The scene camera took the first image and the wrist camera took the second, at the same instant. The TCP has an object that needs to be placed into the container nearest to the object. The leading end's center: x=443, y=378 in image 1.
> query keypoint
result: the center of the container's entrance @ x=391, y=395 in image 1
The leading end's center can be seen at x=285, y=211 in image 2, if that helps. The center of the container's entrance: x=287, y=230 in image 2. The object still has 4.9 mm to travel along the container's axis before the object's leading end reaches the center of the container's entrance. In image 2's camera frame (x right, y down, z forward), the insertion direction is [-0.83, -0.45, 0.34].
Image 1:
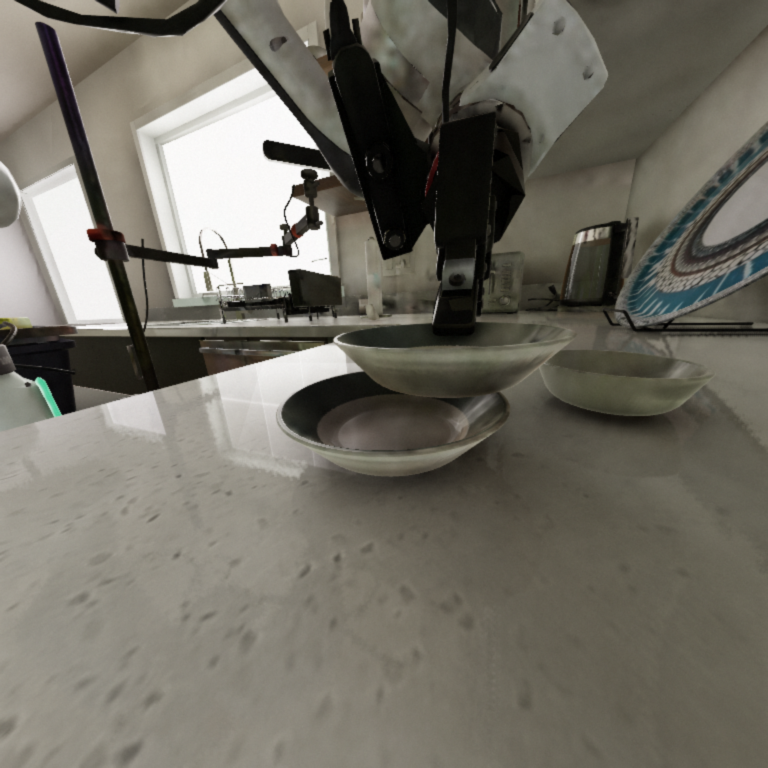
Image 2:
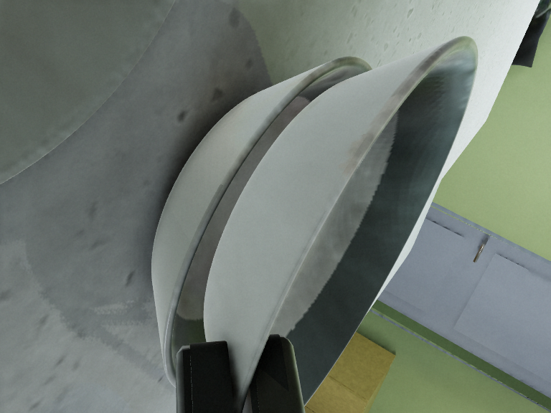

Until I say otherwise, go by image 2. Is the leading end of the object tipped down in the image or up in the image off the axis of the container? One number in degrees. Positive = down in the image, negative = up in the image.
0
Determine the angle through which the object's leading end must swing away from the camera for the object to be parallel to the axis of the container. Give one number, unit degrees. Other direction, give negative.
0
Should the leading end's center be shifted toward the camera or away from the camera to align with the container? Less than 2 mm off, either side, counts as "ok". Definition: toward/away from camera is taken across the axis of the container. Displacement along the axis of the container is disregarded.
Away
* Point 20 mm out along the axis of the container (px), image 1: x=390, y=347
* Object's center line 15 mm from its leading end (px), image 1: x=443, y=343
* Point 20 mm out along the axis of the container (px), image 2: x=357, y=269
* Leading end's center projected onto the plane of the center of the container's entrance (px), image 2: x=266, y=201
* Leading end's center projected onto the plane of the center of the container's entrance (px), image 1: x=442, y=388
